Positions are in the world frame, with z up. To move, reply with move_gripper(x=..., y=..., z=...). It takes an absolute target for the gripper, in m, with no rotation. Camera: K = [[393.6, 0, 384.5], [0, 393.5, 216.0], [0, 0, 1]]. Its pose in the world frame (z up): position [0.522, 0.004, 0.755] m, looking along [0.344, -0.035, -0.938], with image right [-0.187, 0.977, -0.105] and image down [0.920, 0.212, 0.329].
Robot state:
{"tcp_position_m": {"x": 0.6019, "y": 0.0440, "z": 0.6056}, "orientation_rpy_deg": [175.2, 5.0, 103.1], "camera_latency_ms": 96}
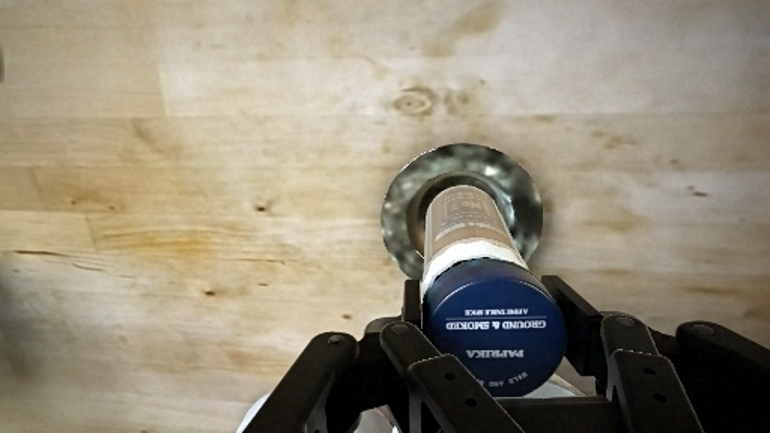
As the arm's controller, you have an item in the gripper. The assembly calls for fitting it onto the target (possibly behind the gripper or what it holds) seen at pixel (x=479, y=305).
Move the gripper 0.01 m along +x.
move_gripper(x=0.6119, y=0.0440, z=0.6056)
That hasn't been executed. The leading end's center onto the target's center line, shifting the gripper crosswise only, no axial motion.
move_gripper(x=0.5993, y=0.0417, z=0.6056)
